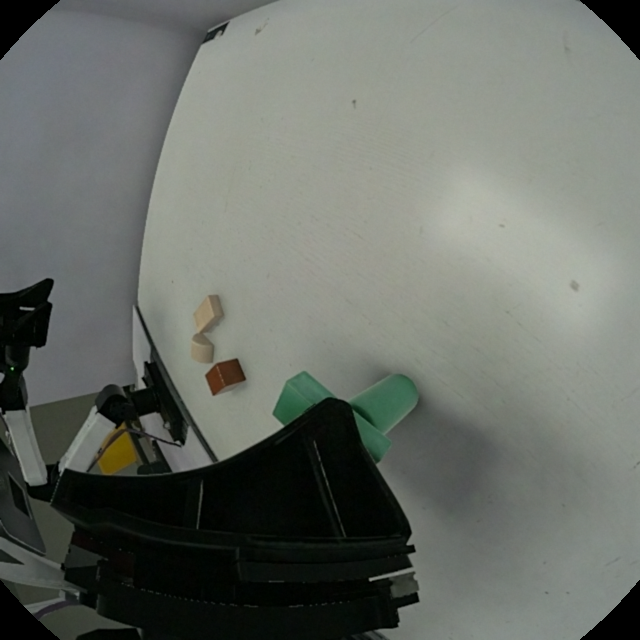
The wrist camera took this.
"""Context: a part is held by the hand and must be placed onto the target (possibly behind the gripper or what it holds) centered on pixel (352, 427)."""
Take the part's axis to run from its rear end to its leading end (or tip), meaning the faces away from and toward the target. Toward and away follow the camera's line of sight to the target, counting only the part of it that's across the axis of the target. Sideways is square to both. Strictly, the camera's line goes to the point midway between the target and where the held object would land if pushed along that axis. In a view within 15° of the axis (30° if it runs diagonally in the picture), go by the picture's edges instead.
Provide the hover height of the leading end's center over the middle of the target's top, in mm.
9.5 mm
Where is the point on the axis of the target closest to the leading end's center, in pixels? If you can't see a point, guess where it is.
(343, 434)
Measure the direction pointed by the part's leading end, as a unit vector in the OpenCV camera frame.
[0.57, -0.24, 0.79]
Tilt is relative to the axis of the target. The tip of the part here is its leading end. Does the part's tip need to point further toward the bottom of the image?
Yes
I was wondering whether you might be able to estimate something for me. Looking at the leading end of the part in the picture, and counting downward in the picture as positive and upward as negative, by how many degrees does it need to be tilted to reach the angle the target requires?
+8°
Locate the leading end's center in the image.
(336, 421)
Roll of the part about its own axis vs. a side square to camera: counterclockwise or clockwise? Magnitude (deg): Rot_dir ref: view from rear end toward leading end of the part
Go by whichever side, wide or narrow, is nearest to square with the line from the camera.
counterclockwise, 8°
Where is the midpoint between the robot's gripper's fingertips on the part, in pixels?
(307, 417)
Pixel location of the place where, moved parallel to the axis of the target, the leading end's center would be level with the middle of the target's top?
(346, 414)
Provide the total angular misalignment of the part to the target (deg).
8°
